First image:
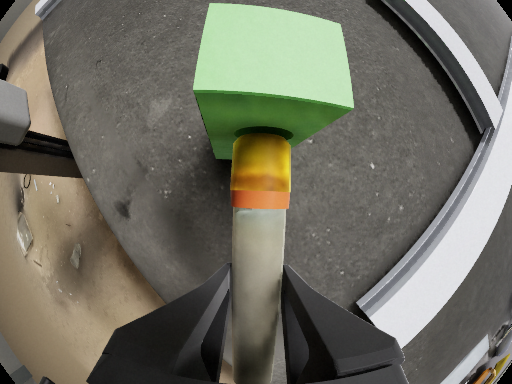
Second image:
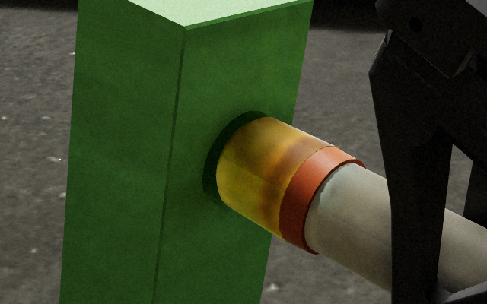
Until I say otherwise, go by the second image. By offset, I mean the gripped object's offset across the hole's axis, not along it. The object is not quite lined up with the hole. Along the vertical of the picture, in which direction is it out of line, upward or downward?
Upward
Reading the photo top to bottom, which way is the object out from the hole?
Toward the top
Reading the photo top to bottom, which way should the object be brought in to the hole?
Toward the bottom
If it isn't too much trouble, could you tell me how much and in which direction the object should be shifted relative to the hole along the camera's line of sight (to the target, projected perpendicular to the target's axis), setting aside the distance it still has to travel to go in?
1.9 mm away from the camera
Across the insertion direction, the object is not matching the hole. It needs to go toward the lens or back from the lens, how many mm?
Back from the lens, 1.9 mm.
